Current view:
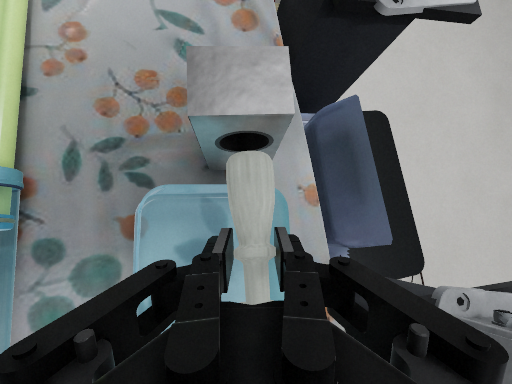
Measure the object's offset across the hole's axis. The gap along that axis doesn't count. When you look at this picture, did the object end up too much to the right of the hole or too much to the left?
right

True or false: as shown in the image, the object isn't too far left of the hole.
True

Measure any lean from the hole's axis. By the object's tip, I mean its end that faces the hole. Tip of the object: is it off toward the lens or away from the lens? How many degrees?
Away from the lens, 3.6°

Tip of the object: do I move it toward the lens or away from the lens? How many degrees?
Toward the lens, 3.6°
